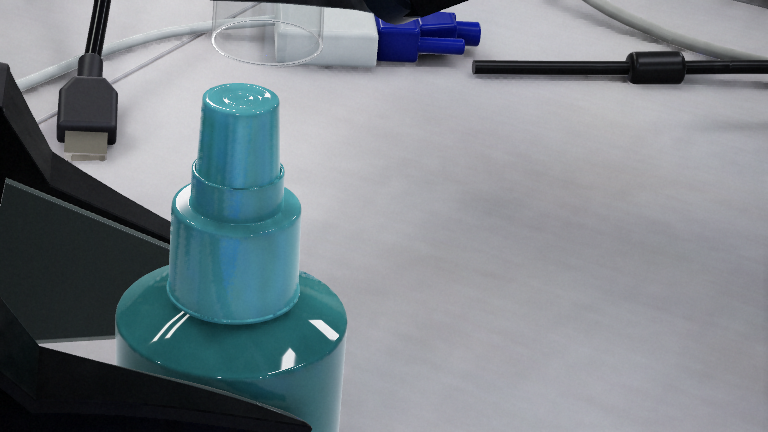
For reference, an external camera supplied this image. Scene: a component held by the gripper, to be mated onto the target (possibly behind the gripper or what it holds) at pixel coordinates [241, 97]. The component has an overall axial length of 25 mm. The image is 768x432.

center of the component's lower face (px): [267, 43]
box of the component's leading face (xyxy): [211, 20, 322, 67]
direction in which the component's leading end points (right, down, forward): [-0.09, 0.86, 0.50]
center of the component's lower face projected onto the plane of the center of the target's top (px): [264, 97]
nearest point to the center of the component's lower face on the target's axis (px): [243, 42]
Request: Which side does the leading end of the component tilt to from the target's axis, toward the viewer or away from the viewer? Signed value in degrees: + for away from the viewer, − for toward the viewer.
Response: 1.3
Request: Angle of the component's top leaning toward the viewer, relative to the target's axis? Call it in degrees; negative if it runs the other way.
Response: 1.3
